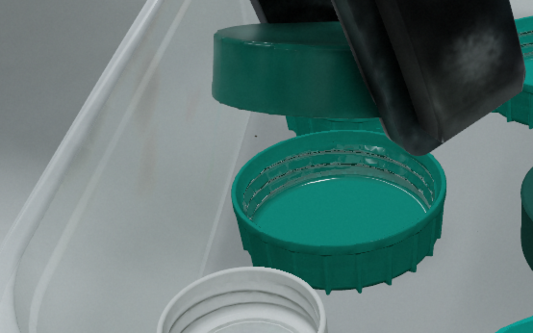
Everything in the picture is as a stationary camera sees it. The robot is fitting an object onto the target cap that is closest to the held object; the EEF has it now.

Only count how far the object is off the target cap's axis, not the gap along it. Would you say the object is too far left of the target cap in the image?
No
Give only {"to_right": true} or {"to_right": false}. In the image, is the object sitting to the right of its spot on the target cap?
{"to_right": true}
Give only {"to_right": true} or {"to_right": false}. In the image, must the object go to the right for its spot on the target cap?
{"to_right": false}
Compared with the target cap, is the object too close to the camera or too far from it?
Too close
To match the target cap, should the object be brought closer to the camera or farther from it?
Farther
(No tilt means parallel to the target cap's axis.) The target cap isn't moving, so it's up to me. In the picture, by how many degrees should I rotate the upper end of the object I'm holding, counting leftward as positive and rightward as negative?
5°
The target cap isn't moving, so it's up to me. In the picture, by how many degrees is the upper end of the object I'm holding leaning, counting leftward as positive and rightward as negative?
-5°
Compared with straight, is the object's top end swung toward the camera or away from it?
The top end is swung away from the camera.
